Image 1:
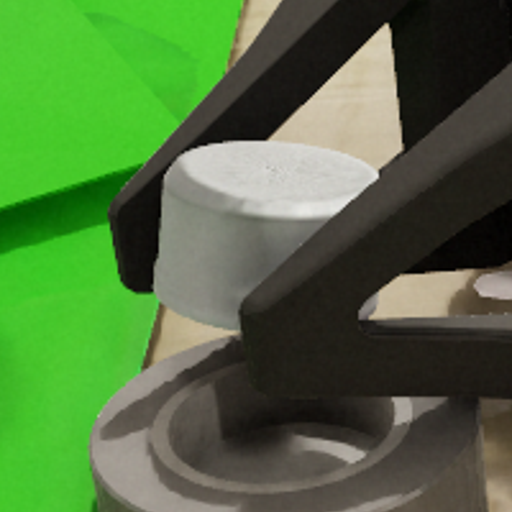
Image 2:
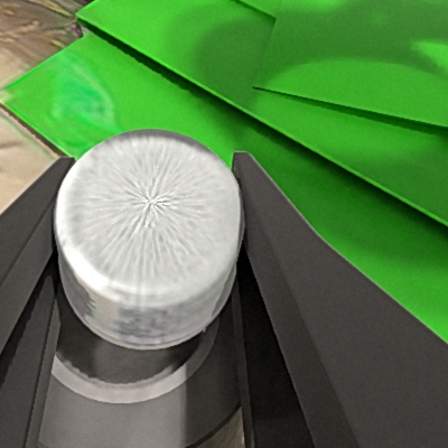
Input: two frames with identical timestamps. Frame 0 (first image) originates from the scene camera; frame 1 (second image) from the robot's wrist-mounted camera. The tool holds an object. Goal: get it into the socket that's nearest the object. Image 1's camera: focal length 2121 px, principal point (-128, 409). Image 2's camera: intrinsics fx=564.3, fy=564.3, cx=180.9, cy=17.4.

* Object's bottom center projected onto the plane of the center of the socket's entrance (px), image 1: (278, 403)
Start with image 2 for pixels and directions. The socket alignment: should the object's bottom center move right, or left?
Left
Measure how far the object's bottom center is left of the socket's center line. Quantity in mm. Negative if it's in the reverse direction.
-3.9
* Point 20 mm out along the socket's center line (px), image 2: (128, 234)
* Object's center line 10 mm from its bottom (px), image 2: (149, 226)
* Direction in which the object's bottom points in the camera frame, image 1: [-0.01, 0.91, 0.42]
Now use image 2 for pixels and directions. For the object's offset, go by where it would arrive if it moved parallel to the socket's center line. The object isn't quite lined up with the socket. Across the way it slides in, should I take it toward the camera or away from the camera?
away
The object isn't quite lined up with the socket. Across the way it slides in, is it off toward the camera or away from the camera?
toward
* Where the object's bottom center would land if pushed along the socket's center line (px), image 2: (146, 316)
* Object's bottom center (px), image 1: (264, 293)
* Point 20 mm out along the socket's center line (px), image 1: (264, 299)
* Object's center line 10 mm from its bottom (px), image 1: (270, 226)
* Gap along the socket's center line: 18.5 mm
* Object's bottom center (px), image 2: (149, 253)
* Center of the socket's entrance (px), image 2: (127, 302)
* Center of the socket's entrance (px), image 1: (279, 420)
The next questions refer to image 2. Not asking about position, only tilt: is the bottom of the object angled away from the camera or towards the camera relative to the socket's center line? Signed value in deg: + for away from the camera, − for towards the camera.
+13.5
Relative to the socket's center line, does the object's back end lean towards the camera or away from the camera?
Towards
